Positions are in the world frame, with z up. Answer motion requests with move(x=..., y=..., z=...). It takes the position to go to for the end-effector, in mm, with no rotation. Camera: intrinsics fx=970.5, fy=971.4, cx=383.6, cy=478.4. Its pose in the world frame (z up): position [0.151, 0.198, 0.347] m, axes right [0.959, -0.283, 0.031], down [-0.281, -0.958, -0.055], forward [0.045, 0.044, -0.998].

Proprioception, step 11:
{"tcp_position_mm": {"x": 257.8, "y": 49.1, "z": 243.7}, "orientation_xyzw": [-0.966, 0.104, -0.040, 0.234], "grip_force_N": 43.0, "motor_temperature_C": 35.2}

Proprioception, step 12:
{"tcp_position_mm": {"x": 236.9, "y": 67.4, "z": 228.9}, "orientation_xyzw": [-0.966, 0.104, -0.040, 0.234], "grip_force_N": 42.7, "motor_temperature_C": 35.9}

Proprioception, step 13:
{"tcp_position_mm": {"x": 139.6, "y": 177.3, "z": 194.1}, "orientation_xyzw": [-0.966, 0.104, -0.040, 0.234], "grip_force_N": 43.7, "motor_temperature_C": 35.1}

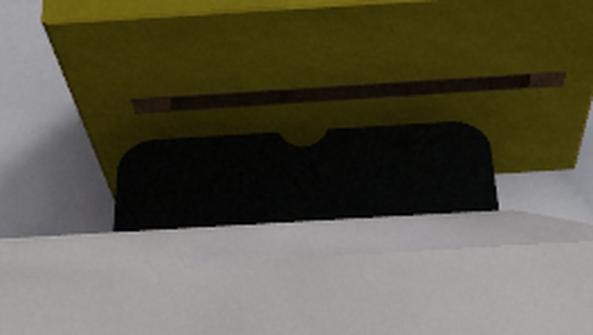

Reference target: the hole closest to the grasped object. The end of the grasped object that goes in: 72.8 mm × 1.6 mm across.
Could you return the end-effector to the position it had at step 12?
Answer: move(x=236.9, y=67.4, z=228.9)
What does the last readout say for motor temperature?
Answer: 35.1 C
